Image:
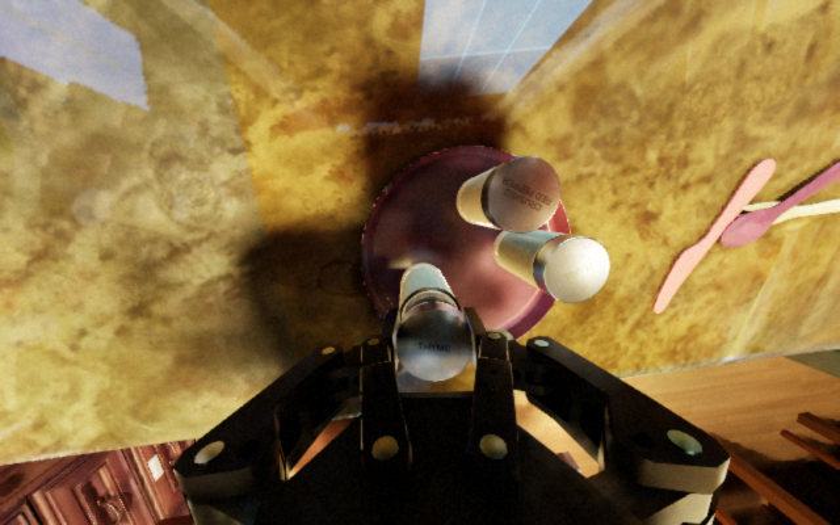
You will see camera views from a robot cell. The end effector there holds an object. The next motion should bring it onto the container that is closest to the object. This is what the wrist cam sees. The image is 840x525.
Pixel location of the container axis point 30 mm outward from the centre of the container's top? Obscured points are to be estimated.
(438, 350)
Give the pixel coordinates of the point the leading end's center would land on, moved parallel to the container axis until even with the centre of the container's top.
(431, 326)
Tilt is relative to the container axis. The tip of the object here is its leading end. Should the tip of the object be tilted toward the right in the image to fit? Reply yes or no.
no
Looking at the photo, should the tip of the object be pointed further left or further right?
It should be pointed further left.
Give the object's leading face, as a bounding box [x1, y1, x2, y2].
[397, 301, 470, 368]
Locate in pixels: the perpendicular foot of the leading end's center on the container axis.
(433, 333)
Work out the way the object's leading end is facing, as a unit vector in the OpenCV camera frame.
[0.03, -0.19, 0.98]
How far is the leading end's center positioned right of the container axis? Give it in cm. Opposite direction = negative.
-0.1
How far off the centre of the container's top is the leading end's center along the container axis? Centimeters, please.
1.2 cm
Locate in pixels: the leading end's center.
(433, 335)
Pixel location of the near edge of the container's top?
(425, 297)
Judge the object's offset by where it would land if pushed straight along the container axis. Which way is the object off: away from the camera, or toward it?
away
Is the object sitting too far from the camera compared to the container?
Yes
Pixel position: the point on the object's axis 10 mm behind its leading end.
(434, 344)
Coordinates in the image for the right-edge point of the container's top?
(460, 317)
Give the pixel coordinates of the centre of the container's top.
(431, 324)
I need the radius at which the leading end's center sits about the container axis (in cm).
0.2 cm
